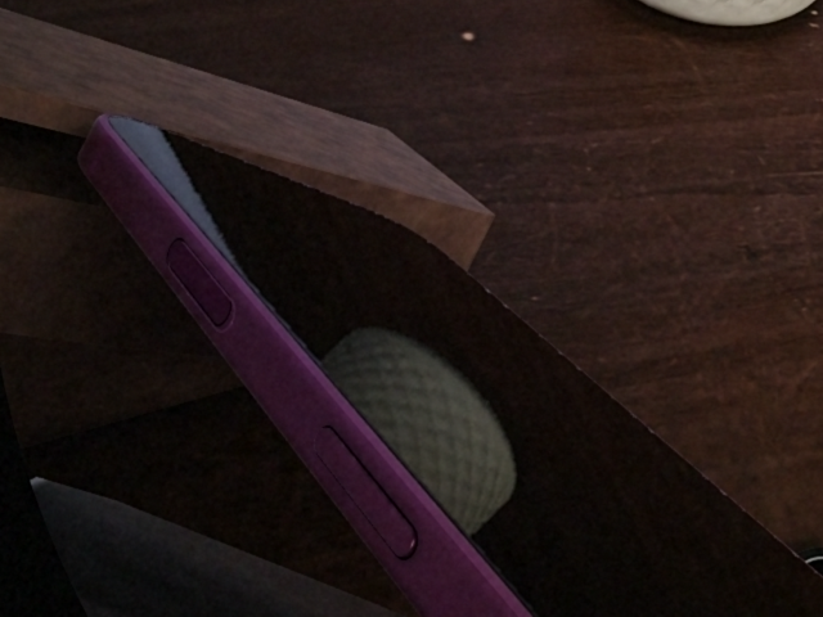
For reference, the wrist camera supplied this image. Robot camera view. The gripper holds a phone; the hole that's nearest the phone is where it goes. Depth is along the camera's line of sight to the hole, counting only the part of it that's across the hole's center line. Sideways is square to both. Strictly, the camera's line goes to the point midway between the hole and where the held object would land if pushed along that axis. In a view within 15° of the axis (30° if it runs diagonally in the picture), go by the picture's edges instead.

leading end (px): x=258, y=187
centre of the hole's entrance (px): x=189, y=194
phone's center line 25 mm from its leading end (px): x=324, y=254
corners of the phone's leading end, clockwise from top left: x=118, y=109, x=390, y=216, x=370, y=250, x=95, y=152
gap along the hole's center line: 12.8 mm
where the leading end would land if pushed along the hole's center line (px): x=228, y=156
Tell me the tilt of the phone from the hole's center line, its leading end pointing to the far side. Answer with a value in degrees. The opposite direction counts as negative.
1
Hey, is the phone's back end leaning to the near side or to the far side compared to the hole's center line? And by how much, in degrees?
1 degree to the near side
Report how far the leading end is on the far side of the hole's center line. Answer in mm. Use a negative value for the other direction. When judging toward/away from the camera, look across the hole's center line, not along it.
-0.7
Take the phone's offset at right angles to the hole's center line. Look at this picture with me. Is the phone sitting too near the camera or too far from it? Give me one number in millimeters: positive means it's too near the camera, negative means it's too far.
+0.7 mm
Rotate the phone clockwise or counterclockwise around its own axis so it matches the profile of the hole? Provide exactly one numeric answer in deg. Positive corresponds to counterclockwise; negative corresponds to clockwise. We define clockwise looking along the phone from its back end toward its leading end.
6
